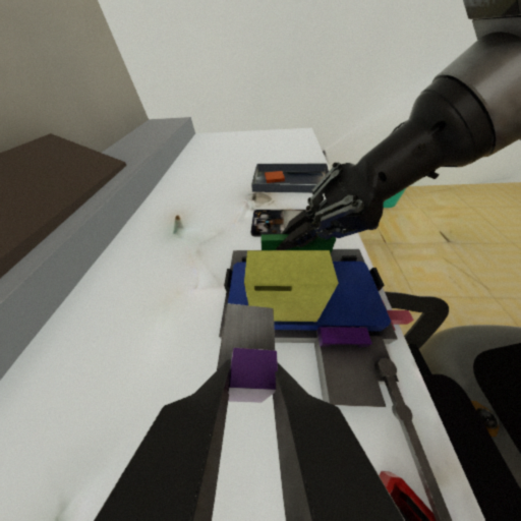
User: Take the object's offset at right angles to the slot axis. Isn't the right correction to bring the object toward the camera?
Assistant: No
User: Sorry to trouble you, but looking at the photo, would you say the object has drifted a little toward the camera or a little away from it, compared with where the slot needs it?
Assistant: toward
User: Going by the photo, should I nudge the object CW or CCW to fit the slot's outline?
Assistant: Nudge it 12° CCW.
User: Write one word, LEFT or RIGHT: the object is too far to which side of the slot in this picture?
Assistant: LEFT
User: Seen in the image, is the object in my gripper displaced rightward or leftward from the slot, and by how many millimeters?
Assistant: Leftward, 15.1 mm
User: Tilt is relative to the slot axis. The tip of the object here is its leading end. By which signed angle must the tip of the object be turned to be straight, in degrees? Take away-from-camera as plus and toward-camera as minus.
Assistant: -6°
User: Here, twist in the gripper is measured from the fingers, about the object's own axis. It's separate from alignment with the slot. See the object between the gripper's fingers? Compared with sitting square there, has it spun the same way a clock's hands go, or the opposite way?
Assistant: It has spun the same way as a clock's hands, by 7°.
